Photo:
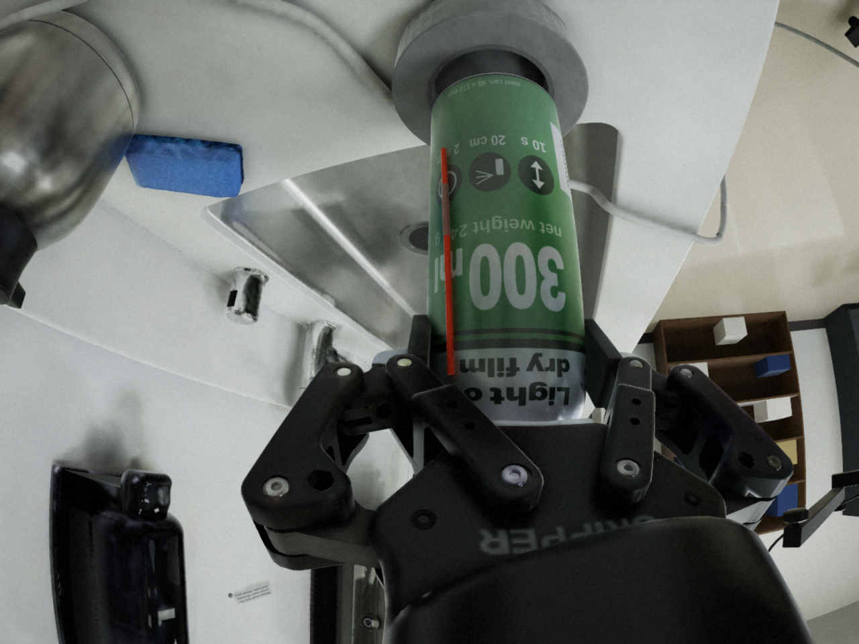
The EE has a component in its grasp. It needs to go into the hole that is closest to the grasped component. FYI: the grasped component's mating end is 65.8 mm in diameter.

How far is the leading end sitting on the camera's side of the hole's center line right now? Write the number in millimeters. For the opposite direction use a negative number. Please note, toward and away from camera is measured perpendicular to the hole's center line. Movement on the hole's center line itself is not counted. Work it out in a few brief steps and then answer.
Leading end at [493, 114], hole at [490, 96]
Gap along the axis ≈ 22.3 mm
Pushed straight in, it lands at [491, 90]
Its miss has a component of 6.6 px toward the camera
Scale that way ≈ 1.34 px/mm
Offset = 6.6 / 1.34 = 4.9 mm
Answer: 4.9
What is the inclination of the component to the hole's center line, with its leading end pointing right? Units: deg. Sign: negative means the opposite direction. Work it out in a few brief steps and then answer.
Leading end at [493, 114]
50 mm back along its center line: [500, 193]
If it were straight, that would be at [499, 184]
The difference has a component of 0.4 px right
At about 2.16 px/mm, that's 0.4 / 2.16 = 0.2 mm
Its back end leans asin(0.2 / 50) = 0° that way
Answer: 0
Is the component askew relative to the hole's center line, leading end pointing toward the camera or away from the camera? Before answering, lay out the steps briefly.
Leading end at [493, 114]
50 mm back along its center line: [500, 193]
If it were straight, that would be at [499, 184]
The difference has a component of 9.6 px away from the camera
At about 1.35 px/mm, that's 9.6 / 1.35 = 7.1 mm
Its back end leans asin(7.1 / 50) = 8° that way, so its leading end points toward the camera
Answer: toward
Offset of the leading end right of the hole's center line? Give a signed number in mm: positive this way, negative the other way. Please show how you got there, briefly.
Leading end at [493, 114], hole at [490, 96]
Gap along the axis ≈ 22.3 mm
Pushed straight in, it lands at [491, 90]
Its miss has a component of 1.3 px right
Scale that way ≈ 1.76 px/mm
Offset = 1.3 / 1.76 = 0.7 mm
Answer: 0.7
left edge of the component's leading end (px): [433, 119]
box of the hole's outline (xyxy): [432, 48, 548, 137]
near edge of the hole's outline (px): [486, 49]
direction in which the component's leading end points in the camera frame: [0.02, -0.98, 0.21]
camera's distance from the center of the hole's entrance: 23.9 cm
